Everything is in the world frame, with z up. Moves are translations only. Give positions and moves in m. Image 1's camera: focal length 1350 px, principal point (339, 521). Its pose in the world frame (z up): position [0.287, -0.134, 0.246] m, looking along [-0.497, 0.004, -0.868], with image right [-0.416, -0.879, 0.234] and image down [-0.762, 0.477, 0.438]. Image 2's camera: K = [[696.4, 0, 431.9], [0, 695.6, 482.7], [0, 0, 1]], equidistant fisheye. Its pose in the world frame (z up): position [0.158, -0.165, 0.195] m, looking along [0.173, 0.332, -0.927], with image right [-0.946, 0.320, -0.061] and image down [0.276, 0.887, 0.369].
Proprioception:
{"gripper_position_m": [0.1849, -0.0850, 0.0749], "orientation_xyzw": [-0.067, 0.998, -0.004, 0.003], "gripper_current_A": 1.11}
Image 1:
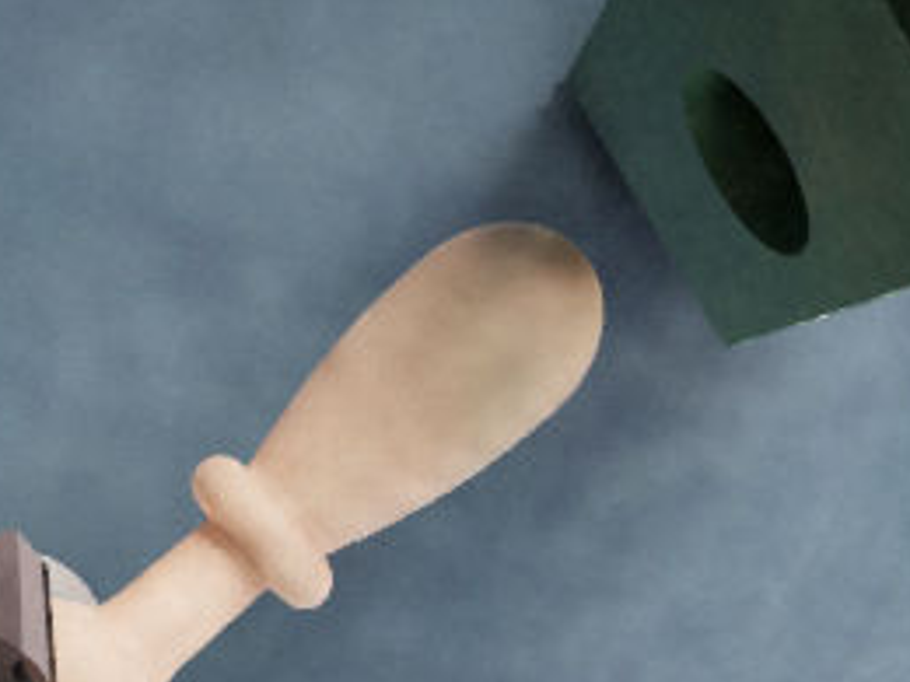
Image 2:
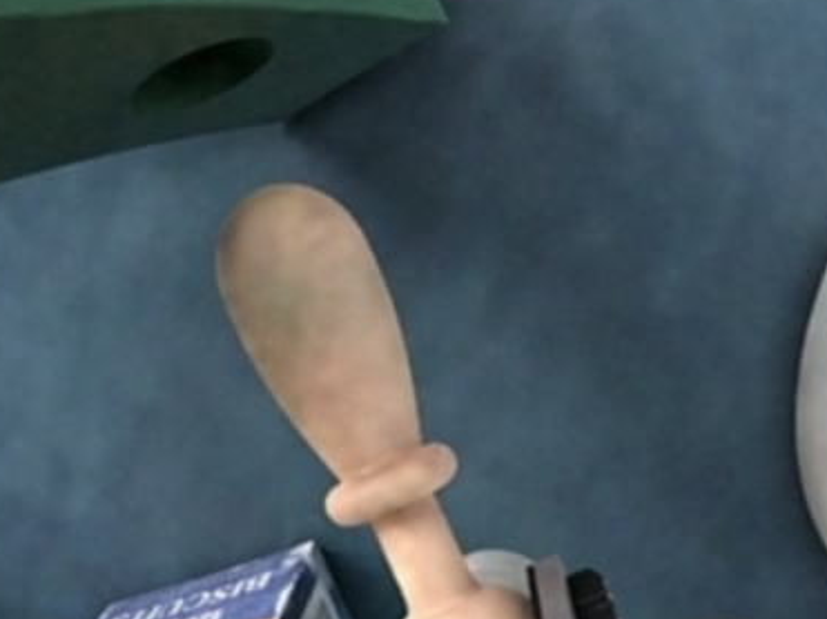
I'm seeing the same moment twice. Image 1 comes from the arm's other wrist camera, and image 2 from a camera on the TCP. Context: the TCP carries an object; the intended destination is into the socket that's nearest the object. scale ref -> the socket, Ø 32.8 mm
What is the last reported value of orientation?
[-0.067, 0.998, -0.004, 0.003]
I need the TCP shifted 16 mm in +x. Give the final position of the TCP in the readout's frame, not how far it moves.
[0.2009, -0.0850, 0.0749]
